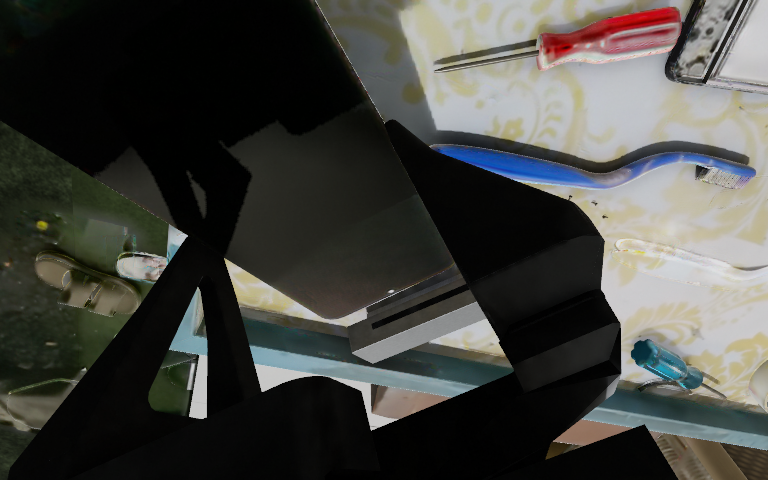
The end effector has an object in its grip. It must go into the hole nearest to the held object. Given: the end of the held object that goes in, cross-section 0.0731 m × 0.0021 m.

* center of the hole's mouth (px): (431, 301)
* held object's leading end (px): (394, 292)
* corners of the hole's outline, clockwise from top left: (371, 323), (494, 272), (497, 277), (372, 329)
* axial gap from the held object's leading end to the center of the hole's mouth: 0.032 m
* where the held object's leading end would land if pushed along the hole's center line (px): (415, 312)
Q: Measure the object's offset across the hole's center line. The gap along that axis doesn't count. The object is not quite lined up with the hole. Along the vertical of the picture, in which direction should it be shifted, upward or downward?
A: Upward
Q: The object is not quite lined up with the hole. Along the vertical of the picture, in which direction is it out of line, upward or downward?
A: Downward
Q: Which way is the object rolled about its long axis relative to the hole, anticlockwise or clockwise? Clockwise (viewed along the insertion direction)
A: anticlockwise
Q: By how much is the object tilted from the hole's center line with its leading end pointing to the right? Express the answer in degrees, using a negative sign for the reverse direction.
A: 0
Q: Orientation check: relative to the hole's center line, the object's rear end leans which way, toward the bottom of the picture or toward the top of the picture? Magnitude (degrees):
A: up, 1°
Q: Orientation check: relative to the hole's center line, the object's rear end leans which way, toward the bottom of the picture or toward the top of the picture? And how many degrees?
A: up, 1°
